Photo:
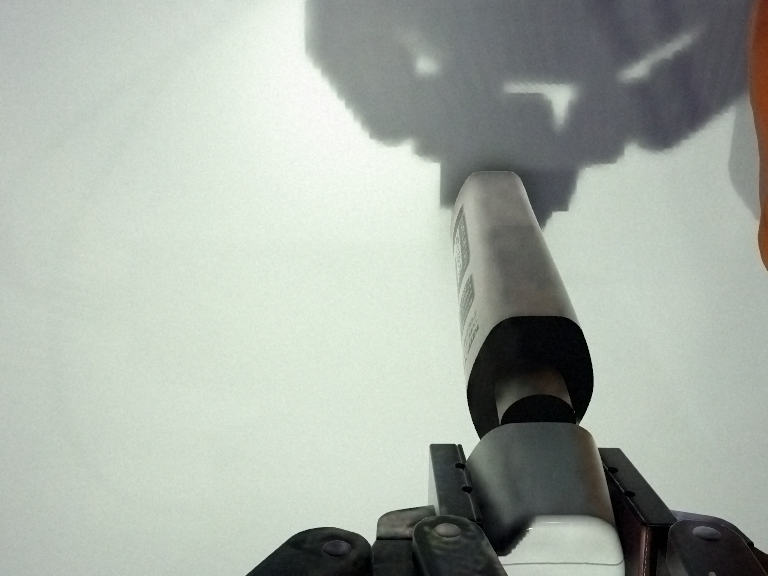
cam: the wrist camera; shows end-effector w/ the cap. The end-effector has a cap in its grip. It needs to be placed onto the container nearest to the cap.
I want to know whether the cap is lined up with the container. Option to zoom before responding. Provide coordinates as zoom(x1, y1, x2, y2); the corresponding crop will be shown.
zoom(370, 296, 650, 576)
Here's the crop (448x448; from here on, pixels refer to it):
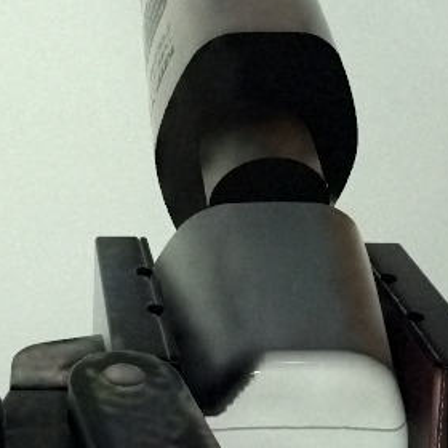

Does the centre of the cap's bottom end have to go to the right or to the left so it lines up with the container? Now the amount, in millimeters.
5.6 mm right

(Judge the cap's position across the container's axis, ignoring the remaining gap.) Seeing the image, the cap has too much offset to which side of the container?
The left

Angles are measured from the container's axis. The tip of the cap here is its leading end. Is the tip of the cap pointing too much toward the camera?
Yes

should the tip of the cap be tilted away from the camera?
yes
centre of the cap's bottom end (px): x=253, y=314
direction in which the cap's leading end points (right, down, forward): [0.00, -0.61, 0.79]
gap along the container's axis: 20.4 mm
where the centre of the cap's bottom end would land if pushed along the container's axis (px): x=231, y=212
